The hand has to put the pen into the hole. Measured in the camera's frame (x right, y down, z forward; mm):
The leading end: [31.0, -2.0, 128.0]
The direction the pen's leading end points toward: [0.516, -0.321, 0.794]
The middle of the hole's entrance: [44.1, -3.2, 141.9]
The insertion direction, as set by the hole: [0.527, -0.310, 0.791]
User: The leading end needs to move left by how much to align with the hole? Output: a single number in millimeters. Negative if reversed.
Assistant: -4.1

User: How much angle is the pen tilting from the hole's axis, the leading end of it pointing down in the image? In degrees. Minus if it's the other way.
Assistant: -1

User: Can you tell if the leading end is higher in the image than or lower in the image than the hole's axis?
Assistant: higher

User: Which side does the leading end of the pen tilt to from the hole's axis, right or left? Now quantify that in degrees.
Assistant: left, 1 degree
